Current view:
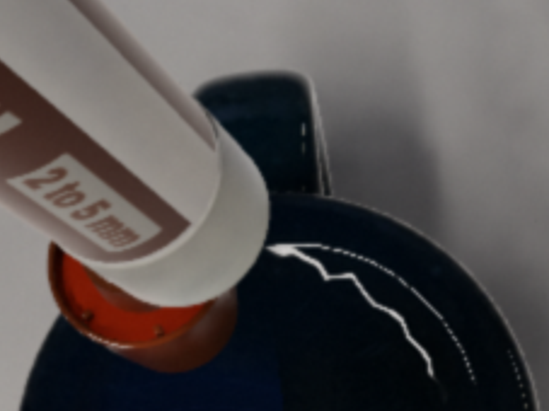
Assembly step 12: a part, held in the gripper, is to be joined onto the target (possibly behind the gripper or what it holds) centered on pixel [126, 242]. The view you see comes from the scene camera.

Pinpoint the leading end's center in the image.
(183,219)

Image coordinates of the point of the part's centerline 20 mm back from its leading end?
(108,156)

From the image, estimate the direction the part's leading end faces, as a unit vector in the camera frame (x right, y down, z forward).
[0.26, 0.30, 0.92]

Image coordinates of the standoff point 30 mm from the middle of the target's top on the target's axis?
(50,137)

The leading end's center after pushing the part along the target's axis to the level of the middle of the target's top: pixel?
(187,226)

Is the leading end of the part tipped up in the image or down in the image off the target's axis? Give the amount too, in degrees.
1.1° up

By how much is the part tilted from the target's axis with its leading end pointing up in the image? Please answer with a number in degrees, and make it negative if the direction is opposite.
1.1

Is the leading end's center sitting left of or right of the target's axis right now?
right

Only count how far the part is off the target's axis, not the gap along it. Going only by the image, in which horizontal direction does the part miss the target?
Rightward

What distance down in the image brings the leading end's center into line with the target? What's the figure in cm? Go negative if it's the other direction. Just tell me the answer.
0.16
